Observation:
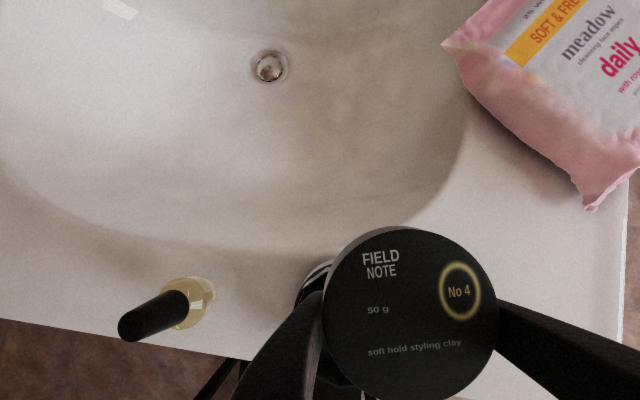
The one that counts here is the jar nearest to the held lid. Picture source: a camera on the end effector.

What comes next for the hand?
Swing the held lid's tail end 4° toward the viewer, pivoting on its leading end. Shift the held lid 30.0 mm to the left and 12.8 mm away from the viewer. Then push it straight on.

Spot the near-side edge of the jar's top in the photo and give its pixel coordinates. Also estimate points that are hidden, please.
(327, 271)

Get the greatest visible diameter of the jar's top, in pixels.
120 px

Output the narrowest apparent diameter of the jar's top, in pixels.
113 px

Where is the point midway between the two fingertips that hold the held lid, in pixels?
(391, 301)

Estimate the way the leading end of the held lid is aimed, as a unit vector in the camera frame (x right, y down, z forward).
[0.03, 0.01, 1.00]

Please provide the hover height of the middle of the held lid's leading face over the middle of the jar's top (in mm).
21.3 mm

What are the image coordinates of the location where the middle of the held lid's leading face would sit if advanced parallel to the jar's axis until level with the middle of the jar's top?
(389, 289)
